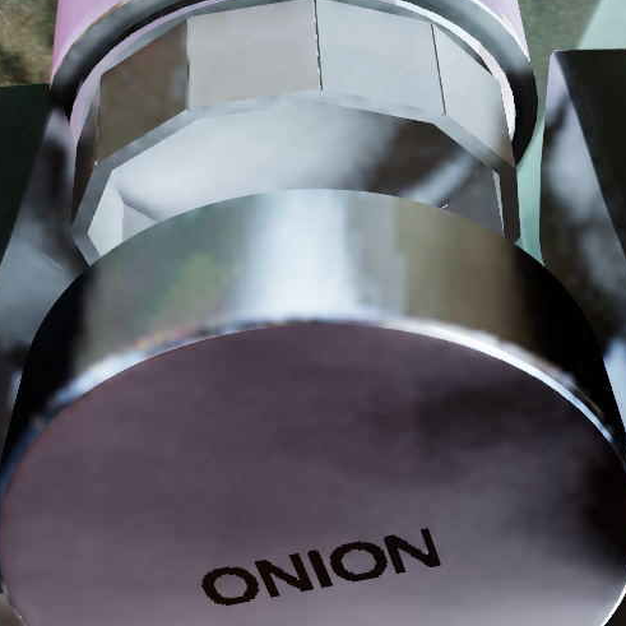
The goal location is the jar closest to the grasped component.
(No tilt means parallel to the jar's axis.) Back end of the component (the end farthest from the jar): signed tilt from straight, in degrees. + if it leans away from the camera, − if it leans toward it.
-19°
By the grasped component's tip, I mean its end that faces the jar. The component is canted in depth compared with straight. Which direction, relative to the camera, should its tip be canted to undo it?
Toward the camera
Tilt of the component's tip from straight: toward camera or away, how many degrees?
Away, 19°
